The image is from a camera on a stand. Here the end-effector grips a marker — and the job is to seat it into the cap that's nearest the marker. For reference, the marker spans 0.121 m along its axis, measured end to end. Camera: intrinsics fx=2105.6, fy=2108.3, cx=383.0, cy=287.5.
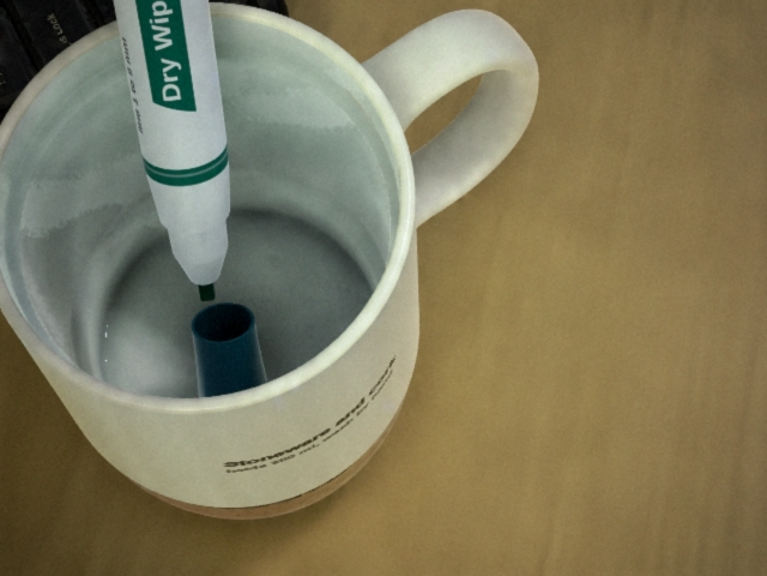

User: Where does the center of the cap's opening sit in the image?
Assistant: (222, 322)

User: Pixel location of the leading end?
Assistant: (209, 300)

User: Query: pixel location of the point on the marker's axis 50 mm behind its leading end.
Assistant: (178, 110)

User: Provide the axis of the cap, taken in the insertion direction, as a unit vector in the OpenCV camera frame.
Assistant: [0.07, 0.78, 0.63]

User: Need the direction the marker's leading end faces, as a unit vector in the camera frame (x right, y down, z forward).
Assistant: [0.07, 0.78, 0.62]

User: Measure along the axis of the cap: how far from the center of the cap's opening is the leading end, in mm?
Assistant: 12 mm

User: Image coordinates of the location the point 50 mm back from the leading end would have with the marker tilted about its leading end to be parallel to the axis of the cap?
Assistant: (178, 110)

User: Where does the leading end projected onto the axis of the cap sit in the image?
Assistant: (216, 280)

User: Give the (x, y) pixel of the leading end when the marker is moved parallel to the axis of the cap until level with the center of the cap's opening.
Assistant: (215, 343)

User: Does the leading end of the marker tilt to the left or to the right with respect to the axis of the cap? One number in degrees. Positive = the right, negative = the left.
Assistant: 0

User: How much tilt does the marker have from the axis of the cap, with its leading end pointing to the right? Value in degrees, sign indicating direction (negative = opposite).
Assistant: 0

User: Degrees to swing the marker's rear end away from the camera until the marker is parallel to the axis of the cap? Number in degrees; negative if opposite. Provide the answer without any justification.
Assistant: 0

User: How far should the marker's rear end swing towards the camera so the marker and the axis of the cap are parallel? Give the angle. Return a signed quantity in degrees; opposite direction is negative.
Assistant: 0

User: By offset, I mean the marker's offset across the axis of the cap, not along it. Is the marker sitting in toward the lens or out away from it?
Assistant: in

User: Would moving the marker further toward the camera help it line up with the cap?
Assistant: No

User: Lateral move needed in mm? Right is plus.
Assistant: 2 mm

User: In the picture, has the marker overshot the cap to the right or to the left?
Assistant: It has overshot to the left.

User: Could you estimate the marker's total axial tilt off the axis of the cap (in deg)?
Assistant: 0°
